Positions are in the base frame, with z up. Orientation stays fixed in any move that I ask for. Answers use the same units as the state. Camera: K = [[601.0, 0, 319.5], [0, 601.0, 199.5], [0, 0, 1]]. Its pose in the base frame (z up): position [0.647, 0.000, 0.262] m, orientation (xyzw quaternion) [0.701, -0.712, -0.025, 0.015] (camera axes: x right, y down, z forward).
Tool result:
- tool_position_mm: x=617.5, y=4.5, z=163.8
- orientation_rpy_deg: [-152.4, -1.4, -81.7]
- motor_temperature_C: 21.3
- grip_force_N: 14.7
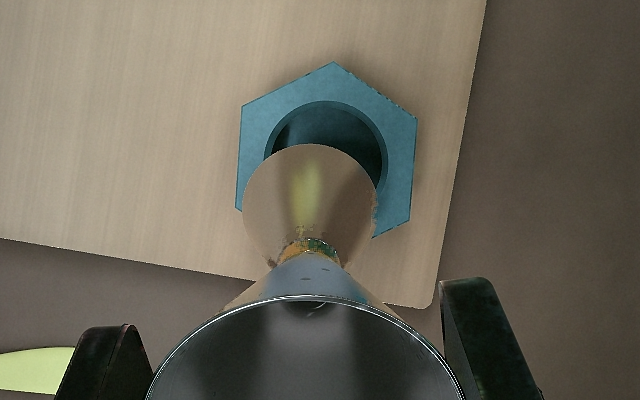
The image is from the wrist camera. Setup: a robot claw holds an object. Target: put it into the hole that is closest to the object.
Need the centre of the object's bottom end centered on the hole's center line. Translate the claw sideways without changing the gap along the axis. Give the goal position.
x=632.9, y=-0.7, z=163.8

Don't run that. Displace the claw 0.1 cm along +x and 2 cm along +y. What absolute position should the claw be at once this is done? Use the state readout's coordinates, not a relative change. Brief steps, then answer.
Now at x=617.5, y=4.5, z=163.8
Move by x=1.0, y=20.0, z=0.0
x: 617.5 + 1.0 = 618.5
y: 4.5 + 20.0 = 24.5
z: 163.8 + 0.0 = 163.8
So: x=618.5, y=24.5, z=163.8

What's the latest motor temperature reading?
21.3 C
